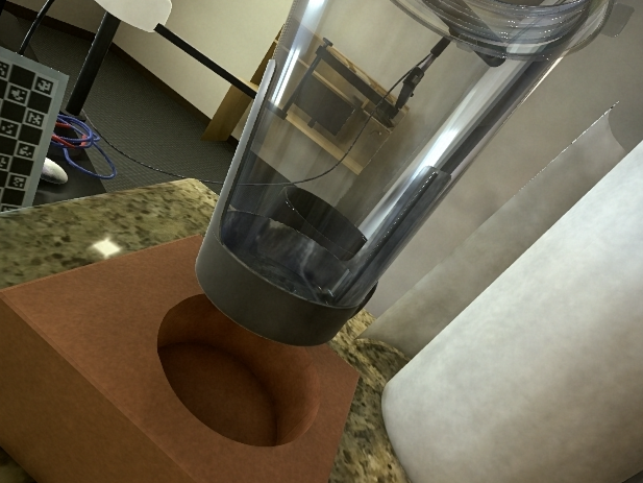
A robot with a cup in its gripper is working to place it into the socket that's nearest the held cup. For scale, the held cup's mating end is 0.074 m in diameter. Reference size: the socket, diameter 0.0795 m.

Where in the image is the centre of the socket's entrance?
(248,357)
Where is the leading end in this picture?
(268,294)
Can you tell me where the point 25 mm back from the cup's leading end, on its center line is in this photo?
(295,248)
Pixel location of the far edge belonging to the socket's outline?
(277,317)
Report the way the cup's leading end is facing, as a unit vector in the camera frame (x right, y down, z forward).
[-0.50, 0.83, 0.26]
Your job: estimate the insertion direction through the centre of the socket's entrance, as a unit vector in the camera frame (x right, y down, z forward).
[-0.60, 0.74, 0.31]
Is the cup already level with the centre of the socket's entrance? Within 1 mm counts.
no
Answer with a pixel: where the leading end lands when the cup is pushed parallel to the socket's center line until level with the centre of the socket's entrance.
(237,334)
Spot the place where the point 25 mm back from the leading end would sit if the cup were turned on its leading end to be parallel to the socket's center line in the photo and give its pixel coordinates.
(300,254)
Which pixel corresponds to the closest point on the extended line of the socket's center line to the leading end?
(281,317)
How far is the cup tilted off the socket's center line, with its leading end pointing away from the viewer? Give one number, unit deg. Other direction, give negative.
-3
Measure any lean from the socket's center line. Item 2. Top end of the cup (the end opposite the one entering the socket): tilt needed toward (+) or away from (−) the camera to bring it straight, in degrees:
3°
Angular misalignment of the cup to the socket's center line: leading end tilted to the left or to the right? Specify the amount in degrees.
8 deg right
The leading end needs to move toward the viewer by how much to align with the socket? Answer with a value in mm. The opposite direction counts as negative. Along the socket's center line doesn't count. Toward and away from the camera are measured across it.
7.7
